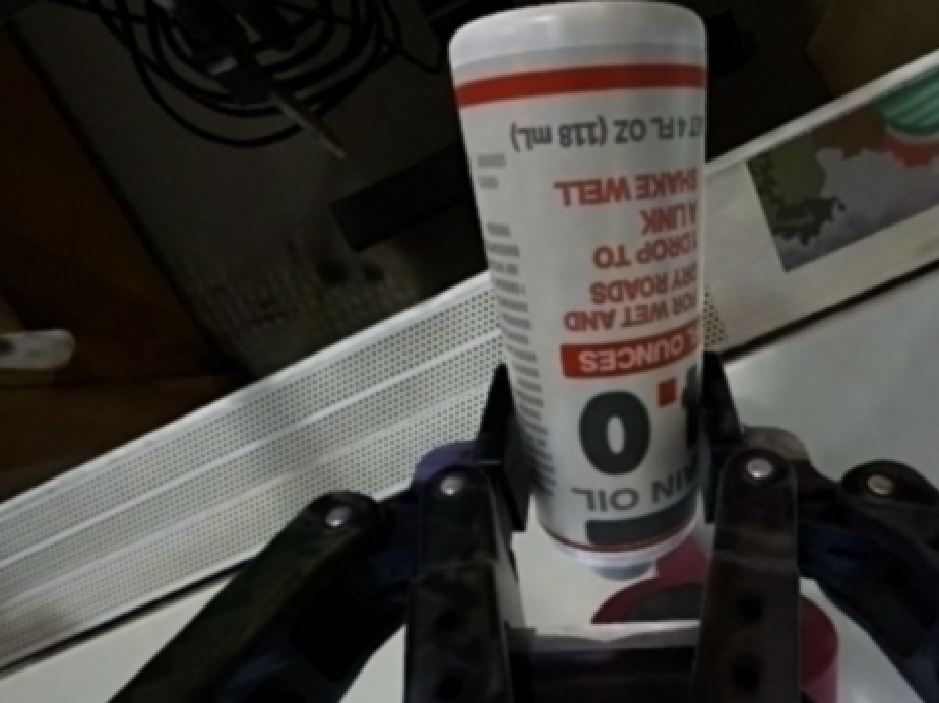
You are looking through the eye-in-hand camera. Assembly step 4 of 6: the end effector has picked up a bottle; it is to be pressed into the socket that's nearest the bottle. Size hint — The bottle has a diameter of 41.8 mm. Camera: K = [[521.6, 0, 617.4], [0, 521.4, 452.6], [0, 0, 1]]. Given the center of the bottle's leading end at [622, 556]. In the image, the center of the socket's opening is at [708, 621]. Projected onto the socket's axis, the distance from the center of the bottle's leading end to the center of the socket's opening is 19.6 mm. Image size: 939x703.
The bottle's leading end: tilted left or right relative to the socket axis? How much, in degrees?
1° left
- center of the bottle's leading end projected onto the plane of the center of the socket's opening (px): [626, 621]
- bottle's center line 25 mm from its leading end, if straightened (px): [616, 468]
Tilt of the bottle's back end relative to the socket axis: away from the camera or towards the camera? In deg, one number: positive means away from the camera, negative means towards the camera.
-20
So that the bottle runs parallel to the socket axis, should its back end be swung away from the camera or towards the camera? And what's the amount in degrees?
20° away
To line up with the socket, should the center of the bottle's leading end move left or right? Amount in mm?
23.1 mm right
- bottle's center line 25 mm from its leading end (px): [615, 481]
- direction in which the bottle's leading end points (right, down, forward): [0.07, 0.85, 0.52]
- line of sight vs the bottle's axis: 48°
